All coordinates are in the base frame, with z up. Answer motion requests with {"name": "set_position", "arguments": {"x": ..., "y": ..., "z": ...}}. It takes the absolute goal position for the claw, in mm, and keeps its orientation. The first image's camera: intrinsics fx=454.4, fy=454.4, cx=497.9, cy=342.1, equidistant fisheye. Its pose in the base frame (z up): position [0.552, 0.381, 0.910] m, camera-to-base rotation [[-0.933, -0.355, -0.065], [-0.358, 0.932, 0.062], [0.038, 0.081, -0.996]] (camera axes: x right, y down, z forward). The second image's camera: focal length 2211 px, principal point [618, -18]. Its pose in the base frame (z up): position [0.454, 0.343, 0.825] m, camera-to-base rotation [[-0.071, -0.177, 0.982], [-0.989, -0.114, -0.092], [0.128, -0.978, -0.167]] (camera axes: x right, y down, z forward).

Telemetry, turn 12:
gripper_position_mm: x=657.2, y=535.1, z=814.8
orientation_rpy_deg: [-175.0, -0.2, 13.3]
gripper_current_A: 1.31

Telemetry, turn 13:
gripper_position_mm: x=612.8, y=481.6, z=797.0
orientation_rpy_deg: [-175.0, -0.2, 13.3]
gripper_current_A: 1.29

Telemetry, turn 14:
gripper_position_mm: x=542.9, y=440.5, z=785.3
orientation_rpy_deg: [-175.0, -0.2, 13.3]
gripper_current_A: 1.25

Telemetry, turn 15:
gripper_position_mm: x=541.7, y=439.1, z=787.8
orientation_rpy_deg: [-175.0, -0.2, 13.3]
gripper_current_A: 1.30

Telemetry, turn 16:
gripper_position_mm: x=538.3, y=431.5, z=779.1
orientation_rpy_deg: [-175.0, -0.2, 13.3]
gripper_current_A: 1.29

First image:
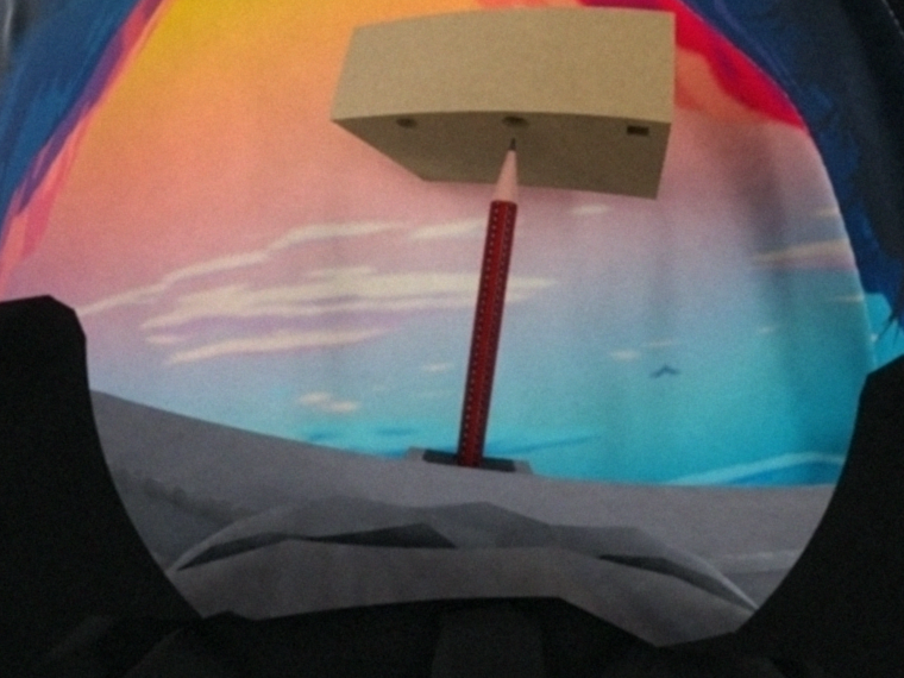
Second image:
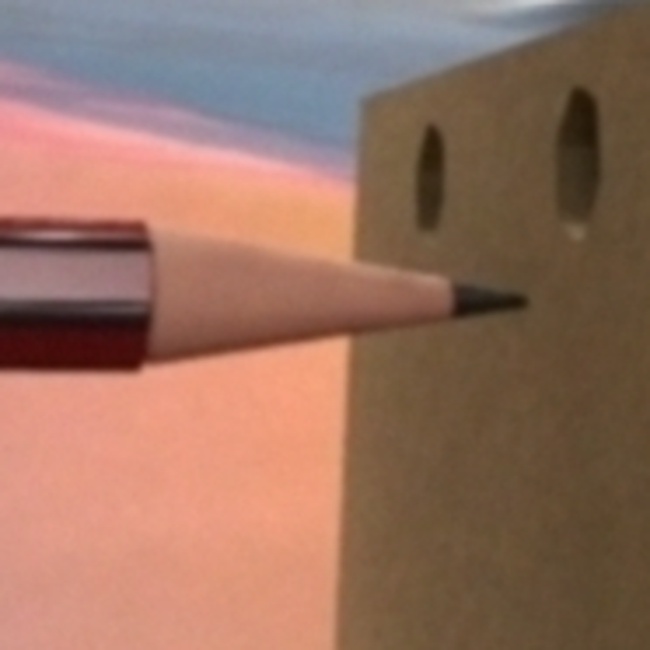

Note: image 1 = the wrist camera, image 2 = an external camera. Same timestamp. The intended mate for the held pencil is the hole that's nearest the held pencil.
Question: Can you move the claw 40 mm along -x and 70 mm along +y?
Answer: {"name": "set_position", "arguments": {"x": 498.3, "y": 501.5, "z": 779.1}}

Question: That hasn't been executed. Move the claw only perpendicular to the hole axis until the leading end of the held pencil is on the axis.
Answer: {"name": "set_position", "arguments": {"x": 538.6, "y": 431.6, "z": 786.4}}
